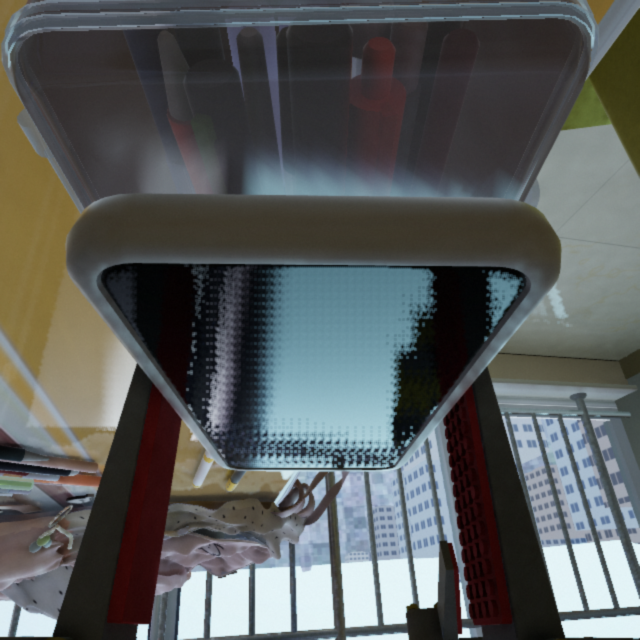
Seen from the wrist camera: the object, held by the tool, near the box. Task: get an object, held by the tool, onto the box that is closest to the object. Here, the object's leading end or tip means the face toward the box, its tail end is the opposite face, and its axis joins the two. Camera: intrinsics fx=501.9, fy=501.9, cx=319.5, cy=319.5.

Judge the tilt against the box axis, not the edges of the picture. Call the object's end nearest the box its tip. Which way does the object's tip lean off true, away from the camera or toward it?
Toward
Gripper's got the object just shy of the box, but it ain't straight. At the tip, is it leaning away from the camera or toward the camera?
Toward
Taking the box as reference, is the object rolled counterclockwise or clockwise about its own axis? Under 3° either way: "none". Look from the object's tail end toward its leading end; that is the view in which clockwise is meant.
none
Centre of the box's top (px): (312, 362)
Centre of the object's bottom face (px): (312, 379)
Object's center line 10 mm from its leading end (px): (312, 415)
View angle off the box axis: 65.2°
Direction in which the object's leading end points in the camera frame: [0.00, -0.89, 0.46]
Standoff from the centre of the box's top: 5.4 mm
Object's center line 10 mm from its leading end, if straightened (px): (314, 414)
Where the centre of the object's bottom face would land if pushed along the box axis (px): (311, 362)
